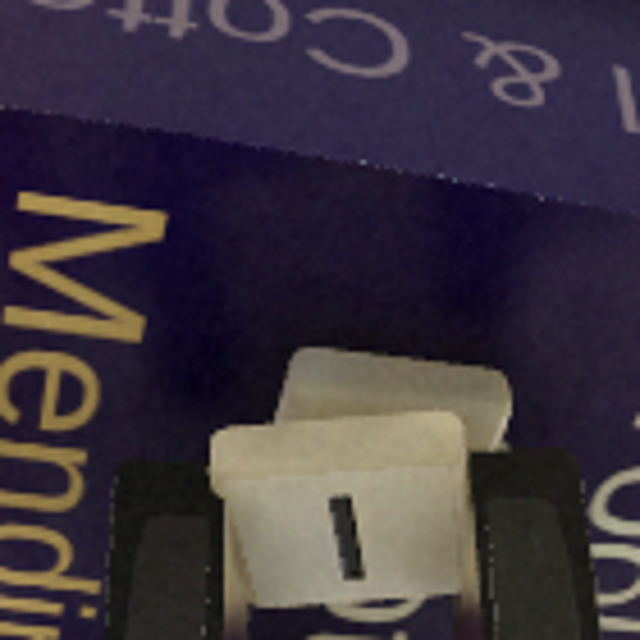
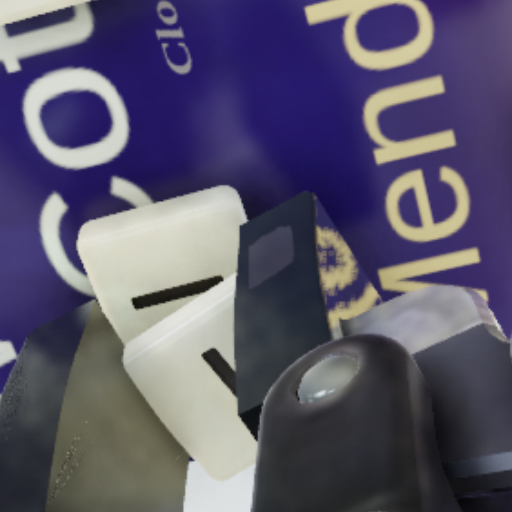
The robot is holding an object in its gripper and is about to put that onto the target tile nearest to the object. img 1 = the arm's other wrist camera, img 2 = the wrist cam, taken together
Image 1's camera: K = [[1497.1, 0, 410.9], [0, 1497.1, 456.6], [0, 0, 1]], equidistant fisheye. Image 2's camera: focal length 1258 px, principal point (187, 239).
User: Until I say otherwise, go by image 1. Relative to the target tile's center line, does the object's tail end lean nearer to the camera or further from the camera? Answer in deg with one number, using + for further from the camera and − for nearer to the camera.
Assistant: +4

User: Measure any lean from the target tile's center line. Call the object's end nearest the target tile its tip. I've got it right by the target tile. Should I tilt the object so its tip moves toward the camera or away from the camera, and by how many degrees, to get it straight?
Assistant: Tip away from the camera, 4°

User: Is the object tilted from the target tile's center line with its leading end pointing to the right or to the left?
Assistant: right

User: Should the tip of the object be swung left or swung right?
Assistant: It should be swung left.

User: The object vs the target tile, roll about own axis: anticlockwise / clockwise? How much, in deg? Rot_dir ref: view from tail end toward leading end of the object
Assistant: 19° anticlockwise

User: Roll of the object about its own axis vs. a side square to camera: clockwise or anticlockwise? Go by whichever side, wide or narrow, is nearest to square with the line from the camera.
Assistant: anticlockwise

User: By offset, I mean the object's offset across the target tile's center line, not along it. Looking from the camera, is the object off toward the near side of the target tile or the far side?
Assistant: Near side

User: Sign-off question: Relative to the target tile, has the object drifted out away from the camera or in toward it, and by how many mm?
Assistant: In toward the camera, 7.3 mm
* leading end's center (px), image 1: (347, 494)
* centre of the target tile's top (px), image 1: (382, 469)
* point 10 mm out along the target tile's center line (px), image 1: (392, 558)
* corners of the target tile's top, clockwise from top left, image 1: (295, 378), (520, 404), (458, 549), (254, 530)
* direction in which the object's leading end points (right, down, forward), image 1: [-0.04, -0.77, 0.63]
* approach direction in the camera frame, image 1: [-0.09, -0.73, 0.68]
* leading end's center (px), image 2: (236, 366)
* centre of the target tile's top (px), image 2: (178, 290)
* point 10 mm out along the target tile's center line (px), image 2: (175, 339)
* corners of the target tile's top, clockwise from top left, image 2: (70, 241), (234, 197), (282, 337), (126, 376)
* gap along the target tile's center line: 8.9 mm
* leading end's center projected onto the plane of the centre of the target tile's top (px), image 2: (236, 322)
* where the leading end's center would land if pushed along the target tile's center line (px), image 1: (340, 415)

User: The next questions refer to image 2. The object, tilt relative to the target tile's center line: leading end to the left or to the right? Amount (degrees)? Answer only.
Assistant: 1° left

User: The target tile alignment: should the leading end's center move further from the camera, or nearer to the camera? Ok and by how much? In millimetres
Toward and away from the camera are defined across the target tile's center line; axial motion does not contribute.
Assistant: 4.1 mm nearer

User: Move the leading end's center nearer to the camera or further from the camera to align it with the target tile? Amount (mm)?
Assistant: 4.1 mm nearer
